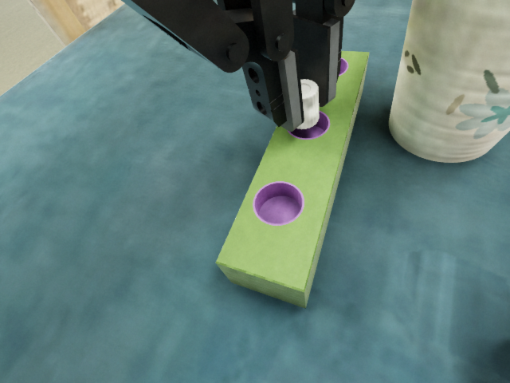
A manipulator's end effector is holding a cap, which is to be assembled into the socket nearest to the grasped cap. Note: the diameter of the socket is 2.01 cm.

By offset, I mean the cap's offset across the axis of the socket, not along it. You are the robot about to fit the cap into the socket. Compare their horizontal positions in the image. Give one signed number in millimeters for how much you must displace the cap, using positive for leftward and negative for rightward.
-2.0 mm

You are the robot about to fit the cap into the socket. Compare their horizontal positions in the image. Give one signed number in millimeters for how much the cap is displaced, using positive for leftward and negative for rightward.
+2.0 mm
